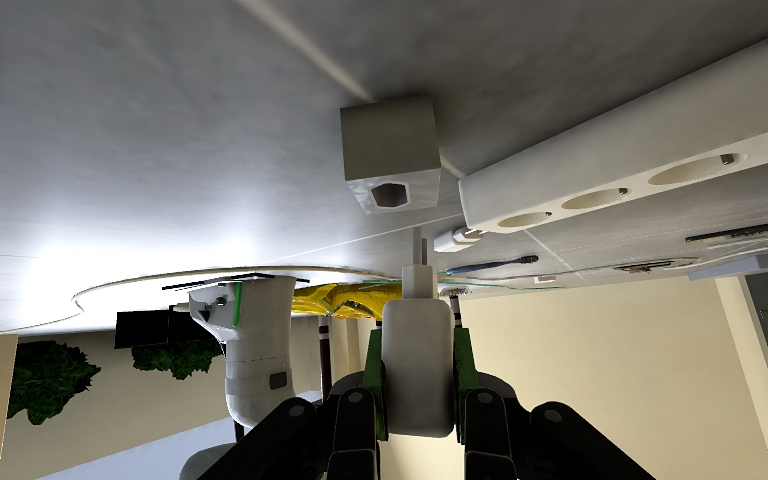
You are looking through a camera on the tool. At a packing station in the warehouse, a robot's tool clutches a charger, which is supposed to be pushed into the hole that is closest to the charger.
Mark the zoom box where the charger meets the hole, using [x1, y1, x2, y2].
[270, 110, 610, 450]
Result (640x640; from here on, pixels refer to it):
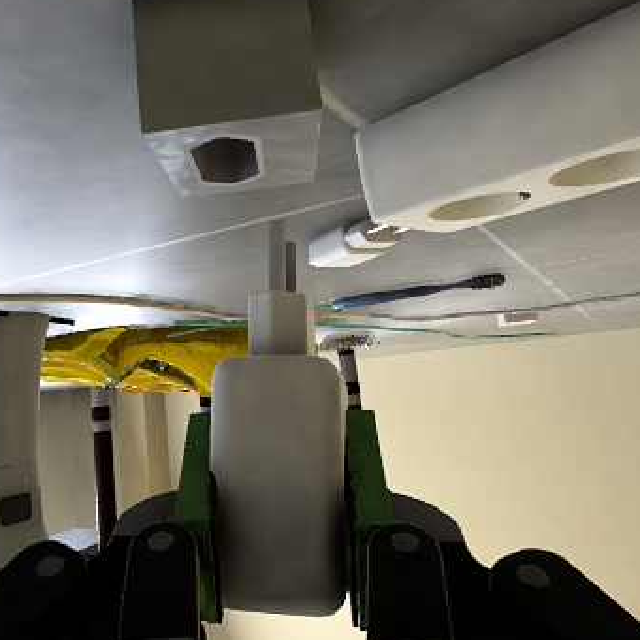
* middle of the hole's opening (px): (226,162)
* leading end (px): (282,233)
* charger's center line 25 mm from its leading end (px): (284,334)
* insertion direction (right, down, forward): [-0.09, -0.97, 0.22]
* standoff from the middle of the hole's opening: 20.1 mm
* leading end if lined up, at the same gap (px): (234,238)
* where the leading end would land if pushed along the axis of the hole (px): (273,157)
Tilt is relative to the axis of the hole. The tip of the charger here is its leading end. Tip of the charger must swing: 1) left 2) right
1
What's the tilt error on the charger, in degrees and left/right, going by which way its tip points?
6° right
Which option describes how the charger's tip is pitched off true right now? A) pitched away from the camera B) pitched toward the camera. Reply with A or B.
A
